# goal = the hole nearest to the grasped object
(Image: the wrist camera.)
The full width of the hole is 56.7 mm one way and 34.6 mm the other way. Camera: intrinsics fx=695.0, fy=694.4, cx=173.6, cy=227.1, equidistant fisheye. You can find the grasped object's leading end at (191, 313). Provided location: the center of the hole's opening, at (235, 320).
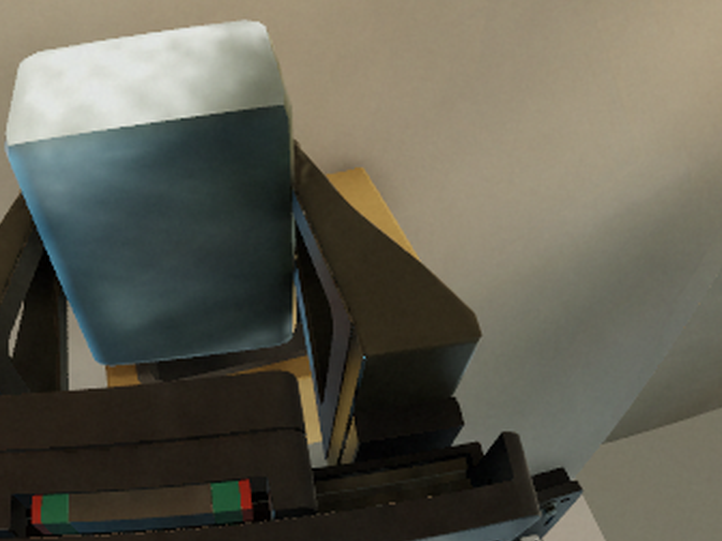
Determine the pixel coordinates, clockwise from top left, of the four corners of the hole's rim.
(138, 301), (308, 261), (341, 339), (151, 385)

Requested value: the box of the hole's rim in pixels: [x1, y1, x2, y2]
[138, 261, 341, 385]

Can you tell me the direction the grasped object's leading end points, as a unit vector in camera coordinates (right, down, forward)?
[0.14, 0.66, 0.74]

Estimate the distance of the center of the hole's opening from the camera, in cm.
21.3 cm

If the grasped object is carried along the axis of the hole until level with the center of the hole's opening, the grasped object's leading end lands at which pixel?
(200, 351)

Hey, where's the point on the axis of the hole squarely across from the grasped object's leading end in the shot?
(228, 281)

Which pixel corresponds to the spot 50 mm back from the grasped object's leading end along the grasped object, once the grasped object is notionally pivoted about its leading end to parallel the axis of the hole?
(157, 168)

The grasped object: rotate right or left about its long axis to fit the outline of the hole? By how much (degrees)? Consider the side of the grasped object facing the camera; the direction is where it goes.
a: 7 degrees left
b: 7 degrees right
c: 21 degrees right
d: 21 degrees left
b

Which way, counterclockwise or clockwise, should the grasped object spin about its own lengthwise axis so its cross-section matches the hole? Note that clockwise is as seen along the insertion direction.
counterclockwise

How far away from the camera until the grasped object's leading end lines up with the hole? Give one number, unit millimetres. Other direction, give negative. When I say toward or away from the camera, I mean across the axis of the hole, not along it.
9.4

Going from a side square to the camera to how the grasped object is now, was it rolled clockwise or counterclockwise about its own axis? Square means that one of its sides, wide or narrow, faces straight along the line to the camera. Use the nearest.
clockwise

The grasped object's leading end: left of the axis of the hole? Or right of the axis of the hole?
left

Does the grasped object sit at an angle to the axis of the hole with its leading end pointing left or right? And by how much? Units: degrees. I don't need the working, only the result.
left, 1 degree

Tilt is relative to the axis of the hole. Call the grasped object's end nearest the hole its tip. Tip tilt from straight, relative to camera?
8° away from the camera.

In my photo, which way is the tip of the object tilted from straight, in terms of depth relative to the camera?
Away from the camera

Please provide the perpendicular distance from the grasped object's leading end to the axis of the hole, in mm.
15.4 mm
